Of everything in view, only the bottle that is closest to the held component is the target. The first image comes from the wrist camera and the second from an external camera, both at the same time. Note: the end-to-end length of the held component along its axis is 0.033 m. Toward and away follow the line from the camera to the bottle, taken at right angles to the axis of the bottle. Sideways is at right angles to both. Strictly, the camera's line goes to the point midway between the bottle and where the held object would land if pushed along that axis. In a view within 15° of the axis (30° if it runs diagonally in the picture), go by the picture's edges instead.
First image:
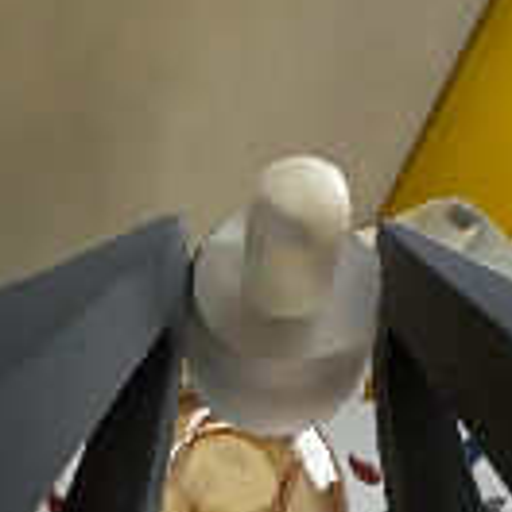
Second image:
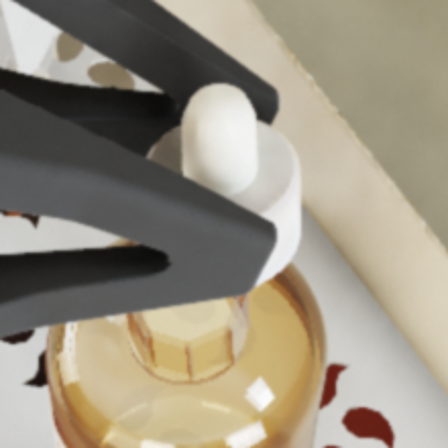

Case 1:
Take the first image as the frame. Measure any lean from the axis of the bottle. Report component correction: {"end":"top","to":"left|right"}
{"end":"top","to":"right"}

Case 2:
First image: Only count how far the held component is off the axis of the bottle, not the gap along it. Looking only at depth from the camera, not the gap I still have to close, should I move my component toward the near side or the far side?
Toward the near side.

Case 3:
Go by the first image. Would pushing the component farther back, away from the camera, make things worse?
Yes

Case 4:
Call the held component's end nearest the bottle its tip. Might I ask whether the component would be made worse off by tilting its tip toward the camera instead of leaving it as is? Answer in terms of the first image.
No

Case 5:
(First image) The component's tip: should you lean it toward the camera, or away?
toward
